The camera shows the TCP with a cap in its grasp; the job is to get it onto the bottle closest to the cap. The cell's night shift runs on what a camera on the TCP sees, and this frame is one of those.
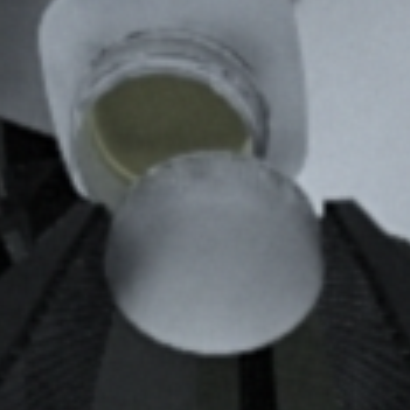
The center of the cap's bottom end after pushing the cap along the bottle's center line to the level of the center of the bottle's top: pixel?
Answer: [215, 235]
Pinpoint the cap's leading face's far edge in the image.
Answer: [206, 320]
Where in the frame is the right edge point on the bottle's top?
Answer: [261, 166]
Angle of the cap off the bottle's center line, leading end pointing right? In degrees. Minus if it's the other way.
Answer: 0
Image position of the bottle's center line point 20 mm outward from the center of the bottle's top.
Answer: [152, 217]
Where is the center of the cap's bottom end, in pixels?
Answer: [215, 243]
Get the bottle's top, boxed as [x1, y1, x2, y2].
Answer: [68, 66, 261, 236]
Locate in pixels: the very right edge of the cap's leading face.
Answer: [318, 250]
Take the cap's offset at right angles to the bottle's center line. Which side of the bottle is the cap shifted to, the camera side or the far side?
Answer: The far side, 16 mm.
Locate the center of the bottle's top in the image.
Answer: [163, 157]
